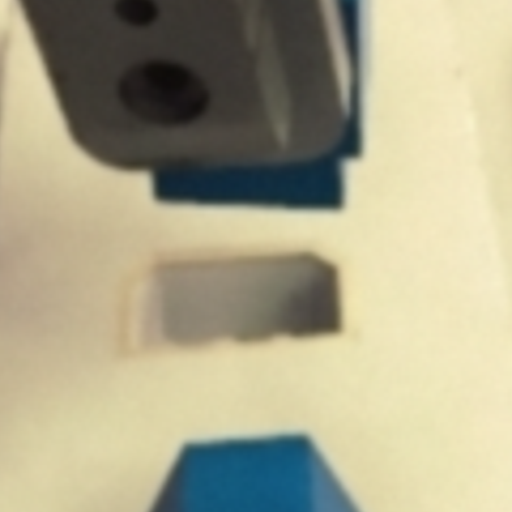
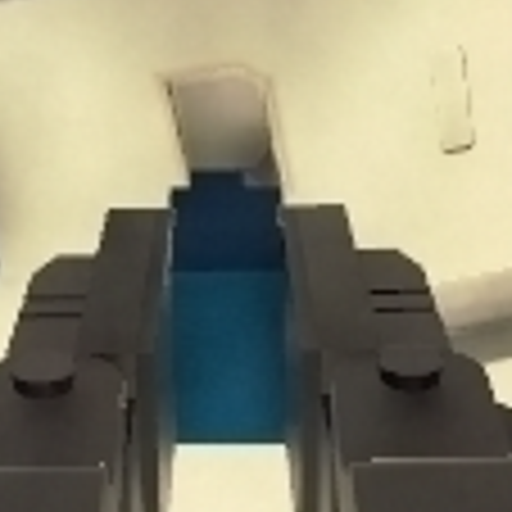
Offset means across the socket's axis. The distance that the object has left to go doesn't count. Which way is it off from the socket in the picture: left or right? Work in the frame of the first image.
Right
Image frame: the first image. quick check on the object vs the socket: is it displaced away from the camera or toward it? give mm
toward the camera, 2 mm
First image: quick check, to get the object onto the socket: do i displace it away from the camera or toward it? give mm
away from the camera, 2 mm
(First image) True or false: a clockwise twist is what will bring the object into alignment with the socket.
False
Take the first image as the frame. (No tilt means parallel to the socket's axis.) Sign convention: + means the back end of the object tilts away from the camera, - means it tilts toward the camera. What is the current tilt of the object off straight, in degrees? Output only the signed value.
-4
